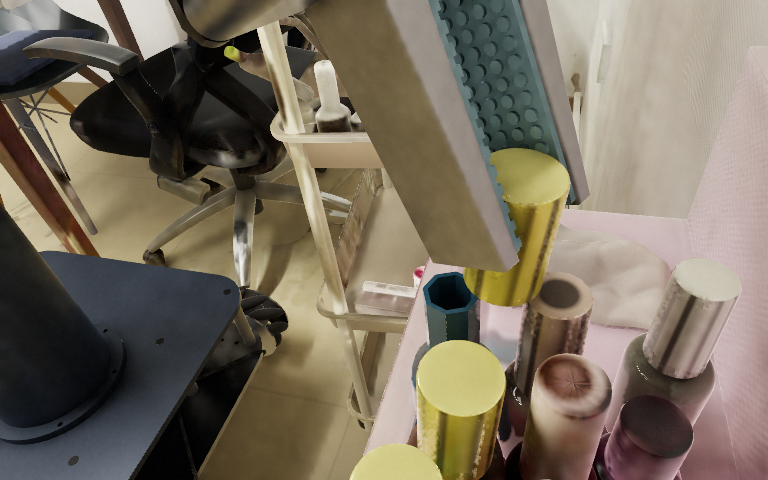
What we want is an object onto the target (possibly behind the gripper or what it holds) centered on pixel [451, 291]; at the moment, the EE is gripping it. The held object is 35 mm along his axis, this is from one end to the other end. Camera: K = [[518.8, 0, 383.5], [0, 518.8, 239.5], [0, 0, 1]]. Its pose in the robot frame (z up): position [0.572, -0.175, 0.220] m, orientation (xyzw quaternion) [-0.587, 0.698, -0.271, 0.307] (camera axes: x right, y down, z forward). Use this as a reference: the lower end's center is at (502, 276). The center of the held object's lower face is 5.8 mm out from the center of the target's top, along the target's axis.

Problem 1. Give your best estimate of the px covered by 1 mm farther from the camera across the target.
2.7
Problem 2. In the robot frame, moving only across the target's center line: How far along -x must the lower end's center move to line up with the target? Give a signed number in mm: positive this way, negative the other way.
-3
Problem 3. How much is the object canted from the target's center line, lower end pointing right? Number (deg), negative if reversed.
-5
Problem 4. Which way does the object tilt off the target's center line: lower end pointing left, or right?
Left
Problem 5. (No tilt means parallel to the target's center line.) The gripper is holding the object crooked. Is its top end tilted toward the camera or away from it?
toward
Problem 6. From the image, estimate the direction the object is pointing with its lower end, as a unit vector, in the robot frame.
[0.07, 0.07, -0.99]
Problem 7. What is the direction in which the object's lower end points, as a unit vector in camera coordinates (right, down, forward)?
[0.03, 0.70, 0.71]
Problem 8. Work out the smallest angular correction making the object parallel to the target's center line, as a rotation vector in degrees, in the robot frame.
[-4, 4, 0]
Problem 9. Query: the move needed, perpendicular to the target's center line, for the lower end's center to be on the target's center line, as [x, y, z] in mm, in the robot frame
[2.7, 13.5, 0.0]
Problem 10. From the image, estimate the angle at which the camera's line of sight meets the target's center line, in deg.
42
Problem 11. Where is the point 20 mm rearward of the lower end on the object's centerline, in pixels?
(512, 223)
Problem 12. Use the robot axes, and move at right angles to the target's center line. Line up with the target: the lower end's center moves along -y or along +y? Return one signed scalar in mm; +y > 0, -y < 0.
14
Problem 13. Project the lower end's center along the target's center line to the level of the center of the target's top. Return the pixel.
(501, 291)
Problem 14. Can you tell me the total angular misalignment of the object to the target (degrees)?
6
